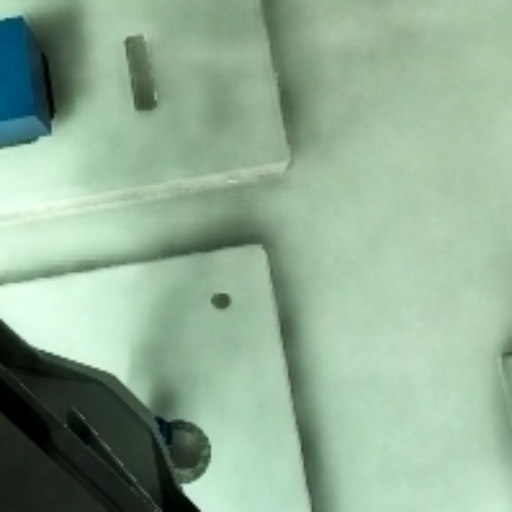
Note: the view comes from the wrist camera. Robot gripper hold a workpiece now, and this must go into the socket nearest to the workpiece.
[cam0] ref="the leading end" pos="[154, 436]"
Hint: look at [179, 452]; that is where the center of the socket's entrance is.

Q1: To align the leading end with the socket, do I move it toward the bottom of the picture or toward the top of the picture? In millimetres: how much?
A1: 3.4 mm down
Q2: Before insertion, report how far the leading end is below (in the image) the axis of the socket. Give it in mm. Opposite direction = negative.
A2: -3.4
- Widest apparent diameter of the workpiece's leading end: 42 px
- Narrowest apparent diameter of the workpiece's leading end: 38 px
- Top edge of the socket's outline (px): [179, 429]
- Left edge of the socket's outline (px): [157, 452]
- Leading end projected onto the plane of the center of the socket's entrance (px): [156, 435]
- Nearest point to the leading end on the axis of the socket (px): [177, 454]
